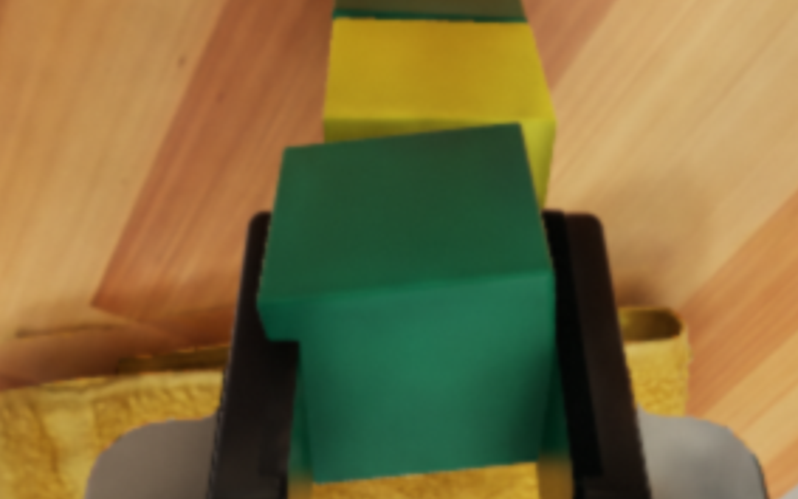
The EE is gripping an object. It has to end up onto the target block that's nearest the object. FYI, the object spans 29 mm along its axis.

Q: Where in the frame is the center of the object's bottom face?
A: x=415, y=228

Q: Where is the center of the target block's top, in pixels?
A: x=436, y=215

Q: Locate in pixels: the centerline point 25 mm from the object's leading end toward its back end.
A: x=420, y=363

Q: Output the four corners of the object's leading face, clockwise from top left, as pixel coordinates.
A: x=281, y=144, x=521, y=118, x=529, y=300, x=325, y=321

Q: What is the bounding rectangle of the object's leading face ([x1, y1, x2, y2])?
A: [281, 118, 529, 321]

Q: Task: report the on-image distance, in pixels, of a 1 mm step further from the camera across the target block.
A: 6.1

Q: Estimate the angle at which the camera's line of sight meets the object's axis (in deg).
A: 36°

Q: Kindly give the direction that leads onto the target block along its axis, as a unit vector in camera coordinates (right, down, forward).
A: [-0.06, -0.66, 0.75]

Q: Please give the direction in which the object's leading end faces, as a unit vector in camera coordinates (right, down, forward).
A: [-0.05, -0.66, 0.75]

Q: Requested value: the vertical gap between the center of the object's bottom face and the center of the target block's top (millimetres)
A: 3 mm

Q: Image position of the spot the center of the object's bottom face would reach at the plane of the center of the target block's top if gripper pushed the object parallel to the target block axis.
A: x=414, y=216

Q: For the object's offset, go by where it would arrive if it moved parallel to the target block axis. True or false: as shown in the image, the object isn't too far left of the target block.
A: False

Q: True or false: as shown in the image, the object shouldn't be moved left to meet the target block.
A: True

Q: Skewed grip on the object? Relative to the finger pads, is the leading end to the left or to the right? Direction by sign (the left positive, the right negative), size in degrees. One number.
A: 0

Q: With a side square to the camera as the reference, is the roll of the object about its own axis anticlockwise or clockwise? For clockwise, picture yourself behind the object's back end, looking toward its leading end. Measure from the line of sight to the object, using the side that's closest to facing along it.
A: Anticlockwise

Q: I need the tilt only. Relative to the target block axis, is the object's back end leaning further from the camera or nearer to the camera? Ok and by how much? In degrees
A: 0°

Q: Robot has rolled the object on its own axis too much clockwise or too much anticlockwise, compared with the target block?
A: anticlockwise

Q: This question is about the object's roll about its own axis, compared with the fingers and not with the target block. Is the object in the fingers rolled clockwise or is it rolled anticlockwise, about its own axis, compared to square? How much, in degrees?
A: Anticlockwise, 8°

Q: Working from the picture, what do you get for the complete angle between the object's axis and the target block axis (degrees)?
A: 0°
